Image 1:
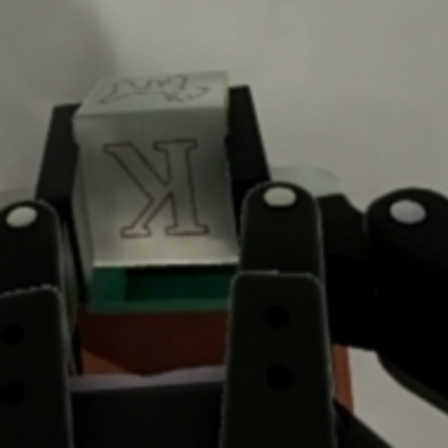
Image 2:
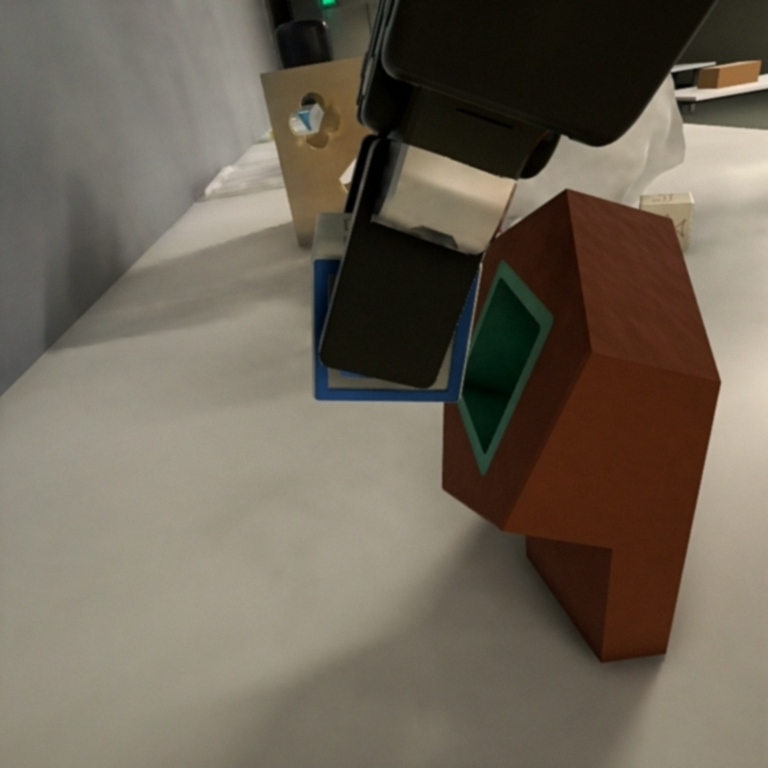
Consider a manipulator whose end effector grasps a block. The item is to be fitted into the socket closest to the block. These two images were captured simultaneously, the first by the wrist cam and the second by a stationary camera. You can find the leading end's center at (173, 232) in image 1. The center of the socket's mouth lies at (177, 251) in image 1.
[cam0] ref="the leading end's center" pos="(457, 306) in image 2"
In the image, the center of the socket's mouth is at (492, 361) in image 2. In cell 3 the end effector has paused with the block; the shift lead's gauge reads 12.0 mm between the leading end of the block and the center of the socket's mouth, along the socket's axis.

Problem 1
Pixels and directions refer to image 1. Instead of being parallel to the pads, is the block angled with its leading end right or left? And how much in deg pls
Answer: 0.3° left
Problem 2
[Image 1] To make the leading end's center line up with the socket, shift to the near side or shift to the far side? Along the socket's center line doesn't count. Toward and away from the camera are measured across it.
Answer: far side
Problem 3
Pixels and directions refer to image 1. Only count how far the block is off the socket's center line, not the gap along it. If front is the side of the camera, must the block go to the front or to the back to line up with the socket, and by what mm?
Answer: To the back, 10.3 mm.
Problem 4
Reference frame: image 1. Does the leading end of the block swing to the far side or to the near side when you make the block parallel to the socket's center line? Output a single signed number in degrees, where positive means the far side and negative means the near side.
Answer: 11.6
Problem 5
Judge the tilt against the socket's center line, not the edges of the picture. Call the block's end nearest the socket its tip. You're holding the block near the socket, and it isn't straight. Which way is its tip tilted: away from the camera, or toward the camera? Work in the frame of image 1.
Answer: toward
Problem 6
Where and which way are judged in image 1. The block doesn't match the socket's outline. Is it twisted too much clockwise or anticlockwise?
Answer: clockwise
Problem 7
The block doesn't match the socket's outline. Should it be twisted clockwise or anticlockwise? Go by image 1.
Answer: anticlockwise
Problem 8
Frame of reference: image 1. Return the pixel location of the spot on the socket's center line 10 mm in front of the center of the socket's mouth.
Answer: (172, 211)
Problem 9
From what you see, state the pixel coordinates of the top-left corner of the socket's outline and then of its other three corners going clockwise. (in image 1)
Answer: (116, 213), (243, 207), (251, 297), (102, 301)
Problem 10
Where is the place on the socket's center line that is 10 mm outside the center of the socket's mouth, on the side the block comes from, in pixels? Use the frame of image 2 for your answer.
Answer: (451, 352)
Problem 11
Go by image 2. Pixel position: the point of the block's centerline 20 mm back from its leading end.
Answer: (363, 304)
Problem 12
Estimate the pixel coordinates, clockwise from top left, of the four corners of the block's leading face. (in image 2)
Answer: (453, 216), (484, 261), (460, 405), (437, 337)
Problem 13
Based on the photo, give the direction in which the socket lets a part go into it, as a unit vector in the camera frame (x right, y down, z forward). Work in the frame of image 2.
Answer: [0.96, 0.20, 0.18]
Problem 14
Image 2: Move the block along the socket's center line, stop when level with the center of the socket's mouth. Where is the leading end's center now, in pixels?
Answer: (508, 318)
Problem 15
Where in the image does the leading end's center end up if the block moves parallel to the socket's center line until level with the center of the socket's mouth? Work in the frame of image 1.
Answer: (179, 282)
